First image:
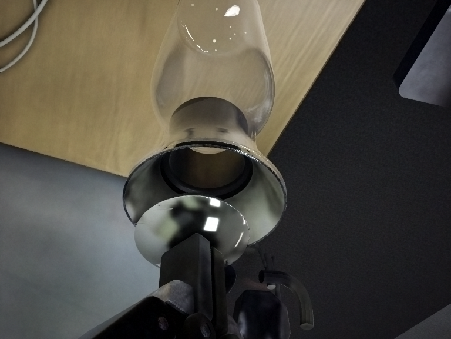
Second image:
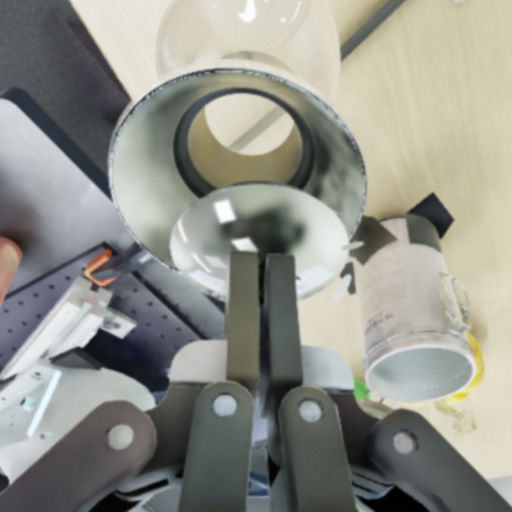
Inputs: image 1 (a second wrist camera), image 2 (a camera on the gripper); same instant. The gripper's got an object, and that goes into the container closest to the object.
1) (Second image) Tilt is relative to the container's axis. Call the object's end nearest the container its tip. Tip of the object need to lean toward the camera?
No
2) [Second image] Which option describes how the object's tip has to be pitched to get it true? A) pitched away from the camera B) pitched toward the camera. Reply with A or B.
A
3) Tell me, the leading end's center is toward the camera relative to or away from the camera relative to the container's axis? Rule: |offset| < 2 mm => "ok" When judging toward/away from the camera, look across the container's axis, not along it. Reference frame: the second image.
ok
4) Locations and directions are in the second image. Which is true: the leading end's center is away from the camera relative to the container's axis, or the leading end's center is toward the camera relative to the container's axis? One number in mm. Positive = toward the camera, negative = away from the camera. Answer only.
-0.5
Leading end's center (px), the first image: (192, 226)
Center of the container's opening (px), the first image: (205, 207)
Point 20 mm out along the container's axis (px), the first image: (203, 239)
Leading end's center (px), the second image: (260, 236)
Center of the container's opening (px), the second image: (237, 198)
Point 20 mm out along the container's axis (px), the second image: (232, 238)
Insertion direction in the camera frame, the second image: [0.01, -0.71, 0.70]
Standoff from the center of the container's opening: 17.7 mm
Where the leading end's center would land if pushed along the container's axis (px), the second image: (261, 202)
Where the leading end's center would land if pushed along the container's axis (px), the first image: (195, 198)
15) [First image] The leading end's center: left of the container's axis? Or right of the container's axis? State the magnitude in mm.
5.4 mm left
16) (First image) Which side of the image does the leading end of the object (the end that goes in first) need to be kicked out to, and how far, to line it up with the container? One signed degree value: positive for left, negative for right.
-3°
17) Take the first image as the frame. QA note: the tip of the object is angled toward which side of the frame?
Left
